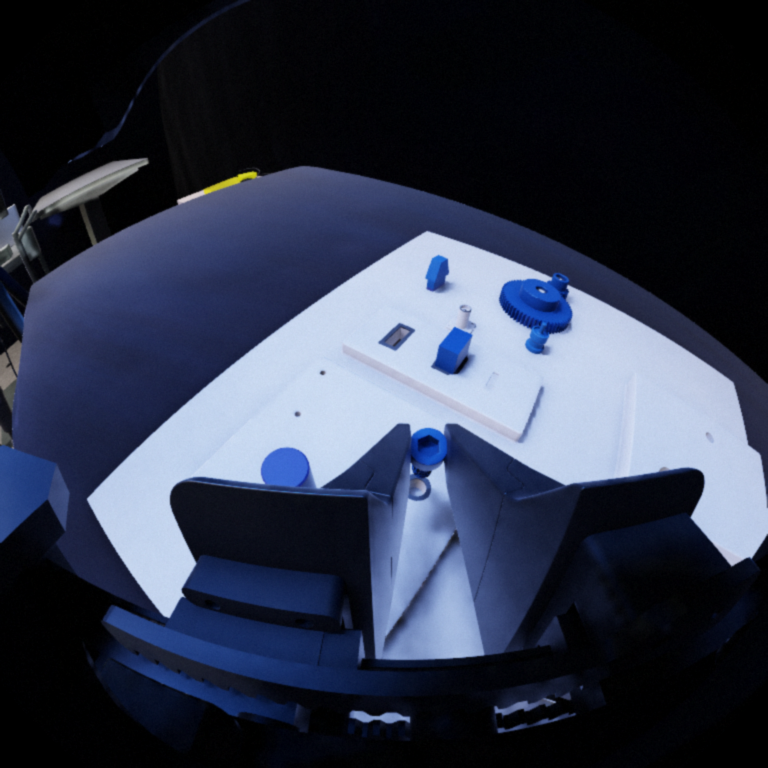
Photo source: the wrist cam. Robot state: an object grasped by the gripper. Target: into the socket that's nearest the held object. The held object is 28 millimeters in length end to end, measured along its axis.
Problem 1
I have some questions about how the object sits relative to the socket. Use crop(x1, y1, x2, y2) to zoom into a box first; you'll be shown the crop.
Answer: crop(360, 420, 470, 530)
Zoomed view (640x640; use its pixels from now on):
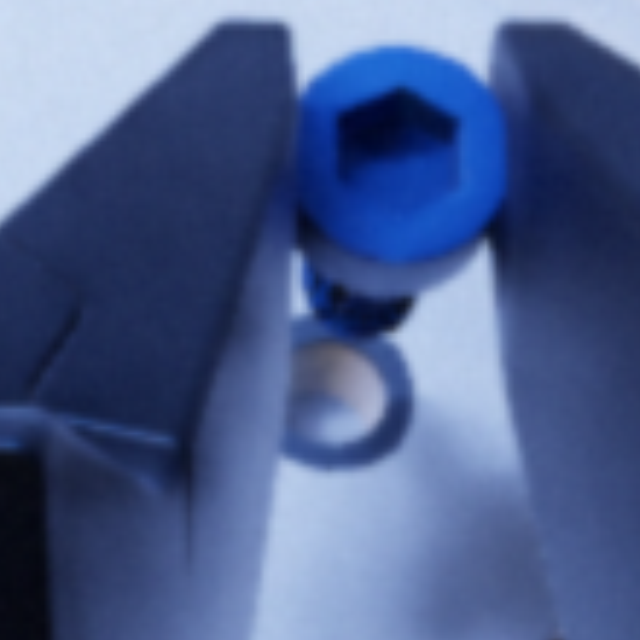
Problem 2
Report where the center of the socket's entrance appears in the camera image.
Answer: (328, 391)
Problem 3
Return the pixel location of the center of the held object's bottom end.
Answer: (360, 281)
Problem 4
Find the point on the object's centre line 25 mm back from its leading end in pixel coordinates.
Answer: (394, 169)
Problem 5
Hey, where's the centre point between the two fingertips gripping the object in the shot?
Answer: (367, 107)
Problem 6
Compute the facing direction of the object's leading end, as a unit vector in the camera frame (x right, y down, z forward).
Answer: [0.03, 0.48, 0.88]
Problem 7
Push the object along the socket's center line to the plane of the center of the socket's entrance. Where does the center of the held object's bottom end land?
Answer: (326, 390)
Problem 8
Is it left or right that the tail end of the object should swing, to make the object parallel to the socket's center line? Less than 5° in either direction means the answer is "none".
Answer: none
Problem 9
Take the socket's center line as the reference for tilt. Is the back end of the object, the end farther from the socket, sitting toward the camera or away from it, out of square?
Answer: Toward the camera
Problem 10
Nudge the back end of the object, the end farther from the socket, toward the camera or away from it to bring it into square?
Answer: Away from it
